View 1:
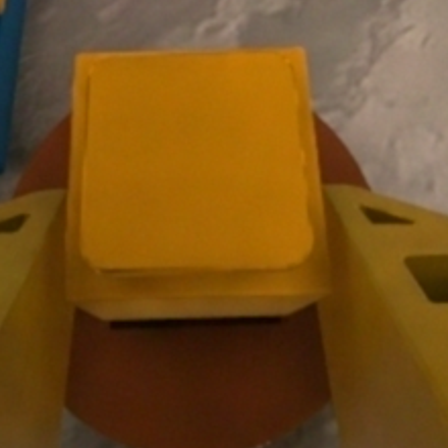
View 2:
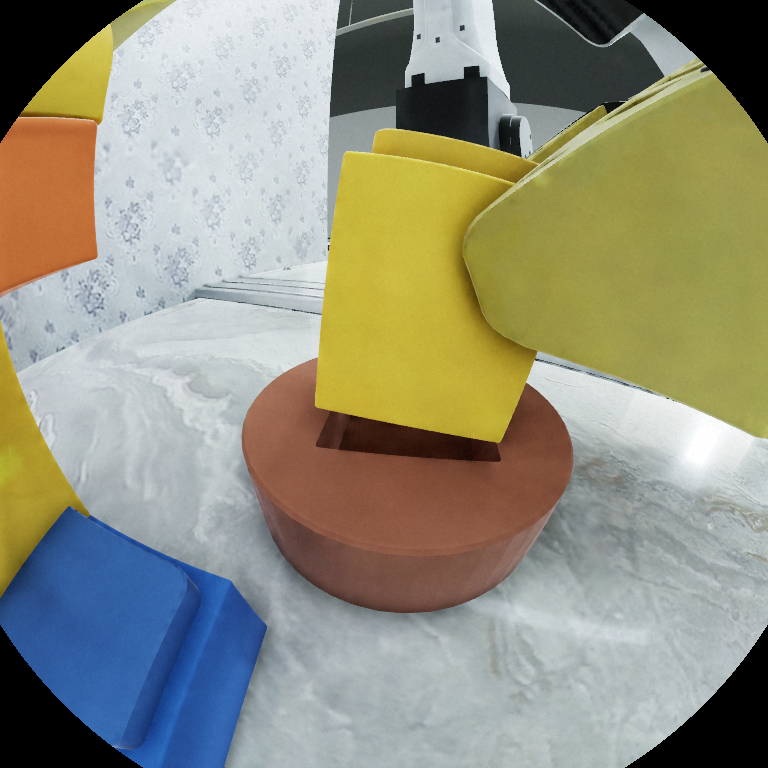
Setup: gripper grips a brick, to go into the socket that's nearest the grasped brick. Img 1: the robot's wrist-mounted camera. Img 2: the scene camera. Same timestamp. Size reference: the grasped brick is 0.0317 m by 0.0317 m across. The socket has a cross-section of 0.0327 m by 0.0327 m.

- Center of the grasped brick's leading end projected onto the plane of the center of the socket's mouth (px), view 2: [410, 405]
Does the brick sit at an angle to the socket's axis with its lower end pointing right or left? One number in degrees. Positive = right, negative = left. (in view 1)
-0.3
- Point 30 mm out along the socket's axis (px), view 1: [190, 168]
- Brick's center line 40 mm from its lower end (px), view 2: [456, 178]
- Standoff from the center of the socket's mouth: 5.6 mm
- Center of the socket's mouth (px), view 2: [411, 405]
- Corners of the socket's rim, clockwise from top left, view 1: [106, 151], [271, 145], [291, 322], [100, 329]
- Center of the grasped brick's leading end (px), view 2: [412, 382]
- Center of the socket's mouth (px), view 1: [192, 230]
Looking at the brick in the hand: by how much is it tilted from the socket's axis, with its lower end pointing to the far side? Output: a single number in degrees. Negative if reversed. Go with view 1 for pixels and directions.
+7.5
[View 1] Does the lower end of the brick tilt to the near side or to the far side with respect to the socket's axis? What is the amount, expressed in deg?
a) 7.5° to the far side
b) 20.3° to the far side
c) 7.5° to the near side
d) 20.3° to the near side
a
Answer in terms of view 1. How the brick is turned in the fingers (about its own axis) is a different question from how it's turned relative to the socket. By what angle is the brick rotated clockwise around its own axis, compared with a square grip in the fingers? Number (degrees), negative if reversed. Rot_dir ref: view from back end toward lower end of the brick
-0.6
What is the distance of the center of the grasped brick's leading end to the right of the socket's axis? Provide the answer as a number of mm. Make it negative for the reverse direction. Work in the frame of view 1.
+0.2
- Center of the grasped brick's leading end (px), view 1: [192, 220]
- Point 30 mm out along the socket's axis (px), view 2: [422, 259]
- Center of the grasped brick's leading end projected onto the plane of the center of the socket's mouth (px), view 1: [193, 229]
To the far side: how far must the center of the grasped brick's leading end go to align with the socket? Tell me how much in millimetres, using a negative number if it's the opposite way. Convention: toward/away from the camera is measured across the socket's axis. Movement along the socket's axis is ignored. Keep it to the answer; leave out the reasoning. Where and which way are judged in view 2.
-0.2
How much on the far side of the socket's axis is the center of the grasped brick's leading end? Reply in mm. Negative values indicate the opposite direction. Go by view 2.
+0.2
